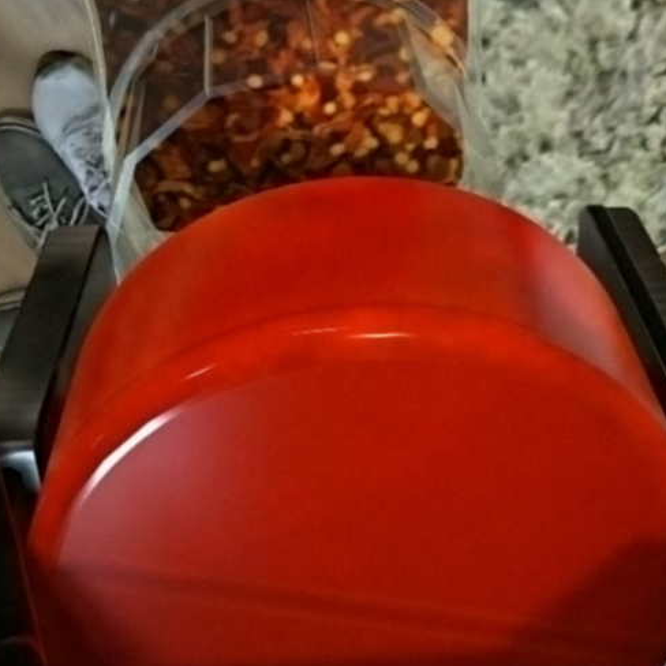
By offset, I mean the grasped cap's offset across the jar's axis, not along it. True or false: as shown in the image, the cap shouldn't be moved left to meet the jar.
False
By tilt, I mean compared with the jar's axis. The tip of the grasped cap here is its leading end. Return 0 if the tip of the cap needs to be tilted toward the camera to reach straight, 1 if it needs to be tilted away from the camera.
0
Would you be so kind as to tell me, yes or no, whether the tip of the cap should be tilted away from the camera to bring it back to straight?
No
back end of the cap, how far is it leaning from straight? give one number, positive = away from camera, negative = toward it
-8°
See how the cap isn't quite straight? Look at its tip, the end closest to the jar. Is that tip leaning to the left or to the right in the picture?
Right
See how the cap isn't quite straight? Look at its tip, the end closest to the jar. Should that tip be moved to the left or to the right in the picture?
Left
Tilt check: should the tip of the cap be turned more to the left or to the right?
left
